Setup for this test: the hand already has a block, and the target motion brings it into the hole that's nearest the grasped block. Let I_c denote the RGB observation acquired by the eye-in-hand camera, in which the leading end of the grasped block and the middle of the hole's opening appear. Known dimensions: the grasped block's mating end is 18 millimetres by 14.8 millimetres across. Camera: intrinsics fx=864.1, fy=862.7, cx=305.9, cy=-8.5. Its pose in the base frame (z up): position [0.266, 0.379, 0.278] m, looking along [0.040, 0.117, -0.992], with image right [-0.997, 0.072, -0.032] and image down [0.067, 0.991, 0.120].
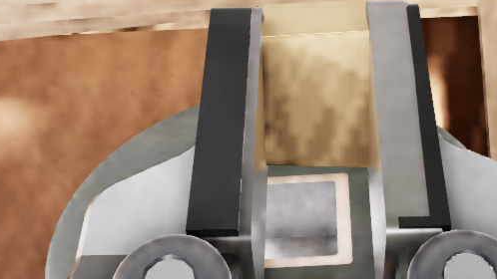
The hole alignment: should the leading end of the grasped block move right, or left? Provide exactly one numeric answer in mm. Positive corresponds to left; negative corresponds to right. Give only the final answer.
7.7

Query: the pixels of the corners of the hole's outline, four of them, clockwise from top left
(218, 187), (335, 180), (338, 255), (208, 262)

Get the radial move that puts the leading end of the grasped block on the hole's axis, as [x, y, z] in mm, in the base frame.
[7.7, 0.2, 0.4]

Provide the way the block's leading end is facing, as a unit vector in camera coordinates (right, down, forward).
[-0.01, 0.96, 0.29]

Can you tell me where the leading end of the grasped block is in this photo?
(317, 143)

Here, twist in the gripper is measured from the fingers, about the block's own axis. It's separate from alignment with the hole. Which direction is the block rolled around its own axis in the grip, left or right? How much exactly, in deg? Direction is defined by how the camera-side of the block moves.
Left, 1 deg

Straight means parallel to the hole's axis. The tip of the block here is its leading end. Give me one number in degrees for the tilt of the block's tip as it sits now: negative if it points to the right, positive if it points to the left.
+6°

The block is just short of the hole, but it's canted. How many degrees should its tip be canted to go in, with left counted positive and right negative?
-6°

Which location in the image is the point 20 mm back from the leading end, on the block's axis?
(320, 14)

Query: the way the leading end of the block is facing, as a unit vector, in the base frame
[0.09, 0.98, -0.17]

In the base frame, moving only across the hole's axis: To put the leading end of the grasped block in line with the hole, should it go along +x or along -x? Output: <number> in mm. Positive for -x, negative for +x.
-7.7

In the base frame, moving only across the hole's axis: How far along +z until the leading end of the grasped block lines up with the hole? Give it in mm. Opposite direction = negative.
0.4

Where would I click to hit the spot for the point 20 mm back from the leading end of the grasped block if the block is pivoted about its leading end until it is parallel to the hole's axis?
(307, 28)

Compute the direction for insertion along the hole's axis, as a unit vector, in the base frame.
[0.00, 0.92, -0.39]

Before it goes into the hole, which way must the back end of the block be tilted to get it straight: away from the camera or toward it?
The back end must be tilted 12° toward the camera.

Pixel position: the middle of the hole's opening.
(274, 219)

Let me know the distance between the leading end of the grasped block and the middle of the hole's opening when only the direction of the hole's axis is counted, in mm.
14.2 mm

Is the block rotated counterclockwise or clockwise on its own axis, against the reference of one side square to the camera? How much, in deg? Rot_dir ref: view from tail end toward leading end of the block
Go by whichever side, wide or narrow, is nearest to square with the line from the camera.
0 deg

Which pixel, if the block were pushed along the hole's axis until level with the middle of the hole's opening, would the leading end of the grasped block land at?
(324, 214)
